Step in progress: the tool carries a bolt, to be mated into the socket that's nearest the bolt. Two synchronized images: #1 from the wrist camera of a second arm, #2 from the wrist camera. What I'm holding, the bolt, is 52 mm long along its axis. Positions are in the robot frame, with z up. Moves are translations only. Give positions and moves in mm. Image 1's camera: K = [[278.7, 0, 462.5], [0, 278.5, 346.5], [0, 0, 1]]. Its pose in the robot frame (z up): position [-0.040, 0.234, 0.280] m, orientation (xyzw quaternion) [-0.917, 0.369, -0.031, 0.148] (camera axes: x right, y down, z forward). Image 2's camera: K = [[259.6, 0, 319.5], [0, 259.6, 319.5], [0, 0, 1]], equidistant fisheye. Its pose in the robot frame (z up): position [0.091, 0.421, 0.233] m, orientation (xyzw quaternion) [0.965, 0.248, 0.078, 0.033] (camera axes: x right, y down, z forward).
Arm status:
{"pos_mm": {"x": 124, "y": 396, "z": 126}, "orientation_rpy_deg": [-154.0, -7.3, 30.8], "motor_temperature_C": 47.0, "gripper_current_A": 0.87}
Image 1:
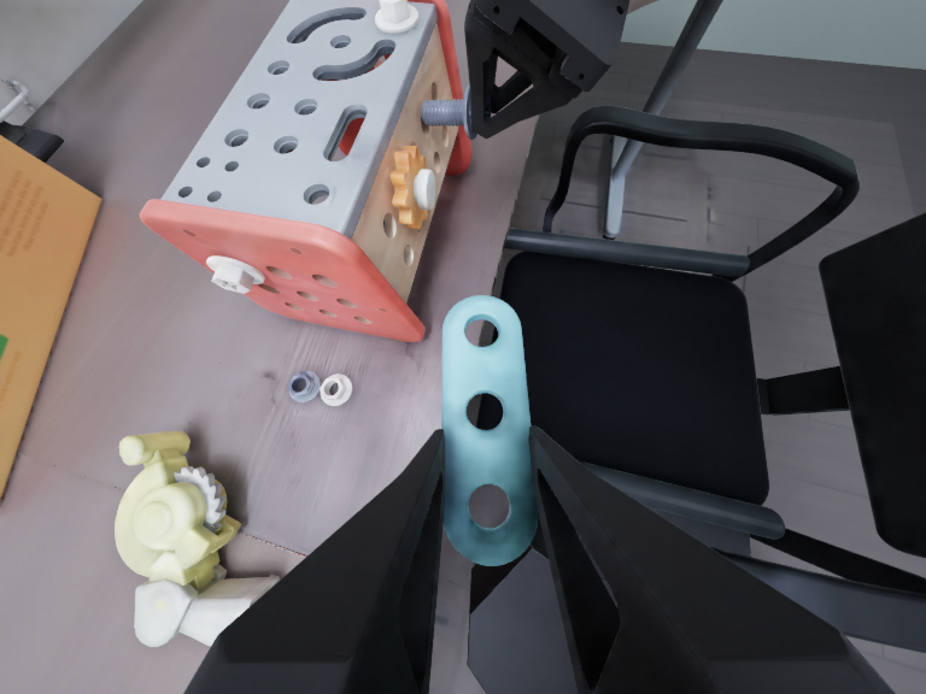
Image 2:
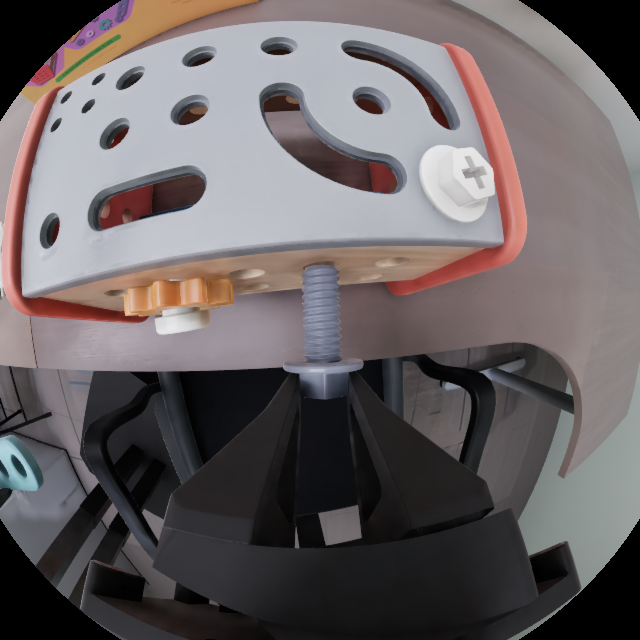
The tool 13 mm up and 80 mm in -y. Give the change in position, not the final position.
{"x": 0, "y": -80, "z": 13}
